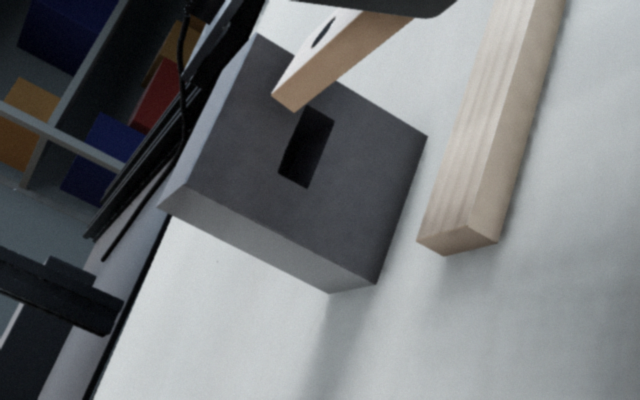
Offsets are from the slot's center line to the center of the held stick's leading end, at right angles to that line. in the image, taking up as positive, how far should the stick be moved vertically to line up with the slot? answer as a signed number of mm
-11.4 mm
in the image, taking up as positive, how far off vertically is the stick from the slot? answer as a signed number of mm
+11.4 mm
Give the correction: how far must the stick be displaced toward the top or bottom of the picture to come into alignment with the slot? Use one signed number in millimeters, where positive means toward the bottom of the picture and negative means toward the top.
+11.4 mm
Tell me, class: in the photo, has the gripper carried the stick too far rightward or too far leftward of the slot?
It has carried it too far leftward.
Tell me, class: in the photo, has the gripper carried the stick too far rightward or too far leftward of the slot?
It has carried it too far leftward.
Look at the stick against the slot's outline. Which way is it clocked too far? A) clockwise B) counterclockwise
A
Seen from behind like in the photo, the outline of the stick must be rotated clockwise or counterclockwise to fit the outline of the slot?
counterclockwise
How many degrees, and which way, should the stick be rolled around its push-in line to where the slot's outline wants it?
8° counterclockwise.
